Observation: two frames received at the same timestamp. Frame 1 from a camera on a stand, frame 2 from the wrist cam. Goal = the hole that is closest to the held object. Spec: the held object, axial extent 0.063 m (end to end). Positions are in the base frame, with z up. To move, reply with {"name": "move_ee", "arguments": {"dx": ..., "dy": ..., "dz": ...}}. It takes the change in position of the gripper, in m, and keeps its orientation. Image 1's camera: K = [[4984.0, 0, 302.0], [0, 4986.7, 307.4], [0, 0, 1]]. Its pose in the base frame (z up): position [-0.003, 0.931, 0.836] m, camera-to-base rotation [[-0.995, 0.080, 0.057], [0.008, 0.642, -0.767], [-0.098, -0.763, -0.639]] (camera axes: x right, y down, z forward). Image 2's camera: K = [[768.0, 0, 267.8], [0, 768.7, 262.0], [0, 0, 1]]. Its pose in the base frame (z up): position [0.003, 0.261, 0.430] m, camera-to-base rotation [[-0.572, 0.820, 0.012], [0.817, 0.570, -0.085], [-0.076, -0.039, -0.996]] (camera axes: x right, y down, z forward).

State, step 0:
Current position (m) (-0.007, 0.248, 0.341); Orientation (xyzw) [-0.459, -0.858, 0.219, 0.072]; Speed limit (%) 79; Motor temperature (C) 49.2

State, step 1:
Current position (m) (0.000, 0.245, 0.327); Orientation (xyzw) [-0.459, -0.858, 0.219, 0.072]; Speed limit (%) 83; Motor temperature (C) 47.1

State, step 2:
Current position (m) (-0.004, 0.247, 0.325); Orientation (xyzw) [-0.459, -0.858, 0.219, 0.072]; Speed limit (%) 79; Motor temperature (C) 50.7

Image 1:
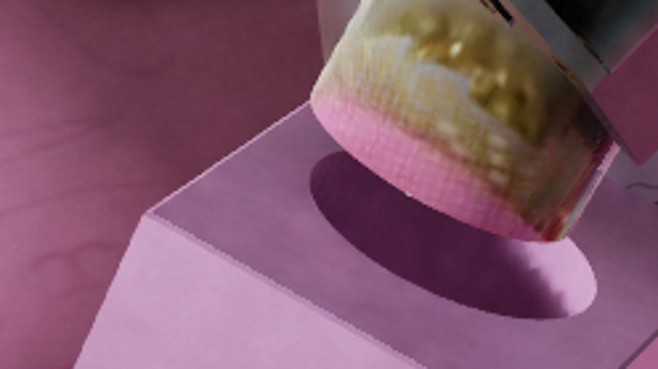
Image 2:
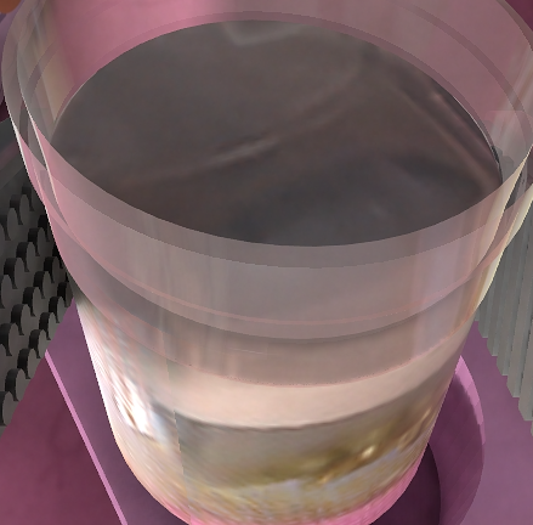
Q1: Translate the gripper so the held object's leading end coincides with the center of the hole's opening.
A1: {"name": "move_ee", "arguments": {"dx": -0.002, "dy": 0.010, "dz": -0.007}}

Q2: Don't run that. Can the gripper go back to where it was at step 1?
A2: {"name": "move_ee", "arguments": {"dx": 0.004, "dy": -0.002, "dz": 0.002}}
